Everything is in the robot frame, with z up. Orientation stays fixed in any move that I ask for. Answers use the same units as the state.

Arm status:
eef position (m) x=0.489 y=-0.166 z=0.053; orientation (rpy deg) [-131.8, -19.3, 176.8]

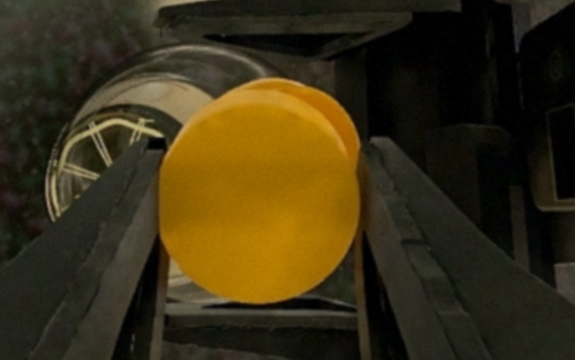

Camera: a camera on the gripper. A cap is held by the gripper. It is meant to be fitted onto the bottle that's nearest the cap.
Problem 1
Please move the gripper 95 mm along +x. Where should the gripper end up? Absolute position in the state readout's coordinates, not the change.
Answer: x=0.584 y=-0.166 z=0.053
